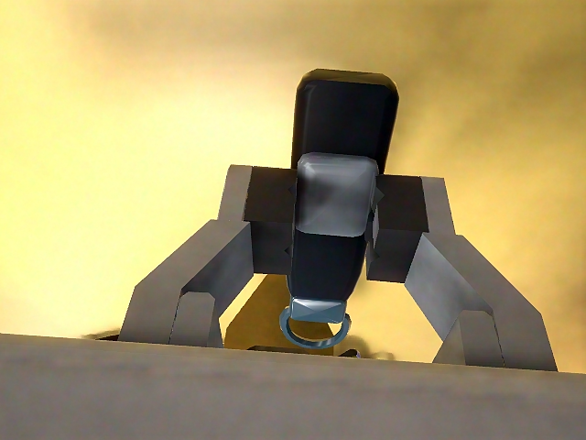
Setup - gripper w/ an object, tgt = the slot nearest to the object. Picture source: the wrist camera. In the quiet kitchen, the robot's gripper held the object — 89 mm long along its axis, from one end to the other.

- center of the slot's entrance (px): (277,358)
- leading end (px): (311,346)
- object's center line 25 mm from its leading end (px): (319,295)
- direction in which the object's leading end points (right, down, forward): [-0.05, 0.74, 0.67]

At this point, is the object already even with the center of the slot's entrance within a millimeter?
no
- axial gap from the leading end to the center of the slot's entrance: 6.2 mm
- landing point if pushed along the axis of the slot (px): (310,357)

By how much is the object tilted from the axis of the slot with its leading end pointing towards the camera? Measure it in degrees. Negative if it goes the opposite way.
1

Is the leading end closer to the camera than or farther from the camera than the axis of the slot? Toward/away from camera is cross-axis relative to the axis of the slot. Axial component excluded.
farther

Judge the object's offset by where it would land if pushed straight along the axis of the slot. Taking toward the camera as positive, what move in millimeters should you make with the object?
1.3 mm

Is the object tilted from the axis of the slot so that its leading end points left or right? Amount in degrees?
0°
